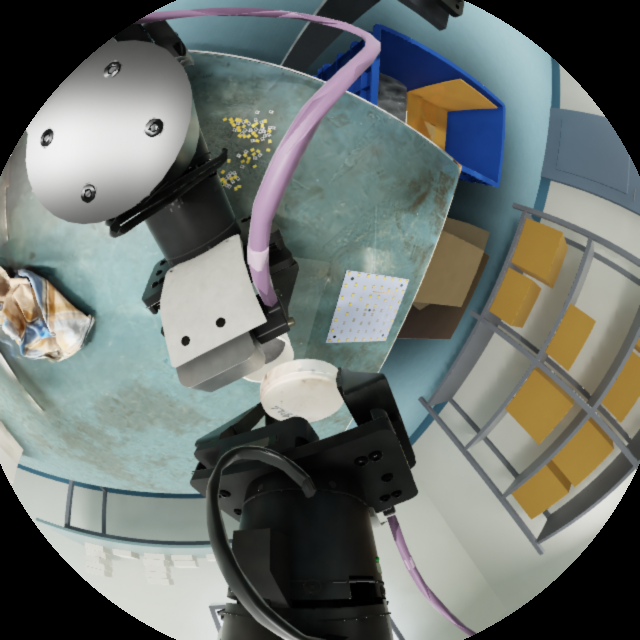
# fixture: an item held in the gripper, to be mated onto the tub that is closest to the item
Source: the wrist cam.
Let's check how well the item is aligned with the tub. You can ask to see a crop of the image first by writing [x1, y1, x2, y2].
[200, 300, 370, 470]
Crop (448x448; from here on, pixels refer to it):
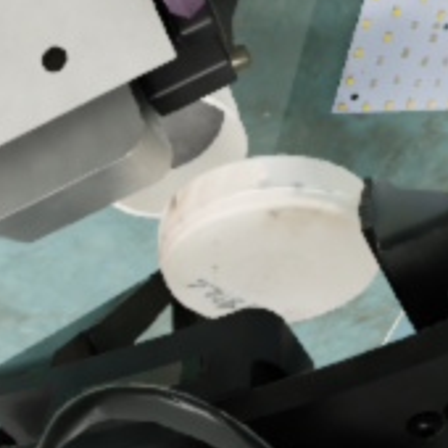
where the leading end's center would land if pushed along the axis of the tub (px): [232, 144]
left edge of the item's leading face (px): [163, 245]
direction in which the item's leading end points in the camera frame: [-0.15, -0.60, 0.79]
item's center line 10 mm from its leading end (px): [272, 256]
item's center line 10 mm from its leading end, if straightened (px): [280, 253]
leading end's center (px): [268, 228]

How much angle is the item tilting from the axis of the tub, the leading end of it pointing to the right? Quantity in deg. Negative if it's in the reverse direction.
12.6

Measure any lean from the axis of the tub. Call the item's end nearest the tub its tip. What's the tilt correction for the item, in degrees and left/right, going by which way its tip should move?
12.6° left
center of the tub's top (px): [169, 159]
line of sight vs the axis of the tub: 41.4 degrees

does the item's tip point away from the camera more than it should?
no
